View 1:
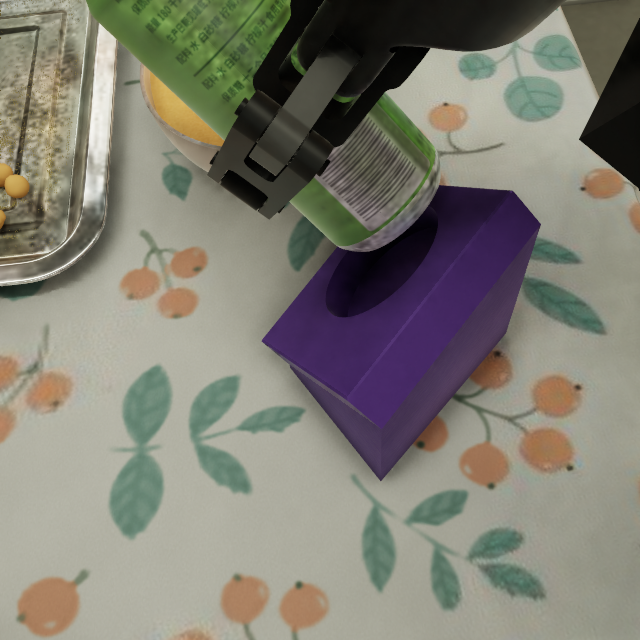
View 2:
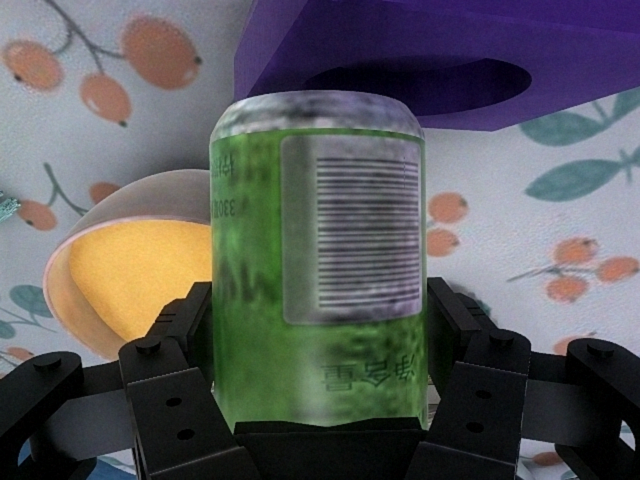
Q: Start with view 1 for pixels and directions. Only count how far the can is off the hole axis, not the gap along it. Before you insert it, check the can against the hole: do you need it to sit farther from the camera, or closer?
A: Closer

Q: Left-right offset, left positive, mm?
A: -19.6 mm

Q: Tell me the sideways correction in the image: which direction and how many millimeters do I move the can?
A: Left, 19.6 mm
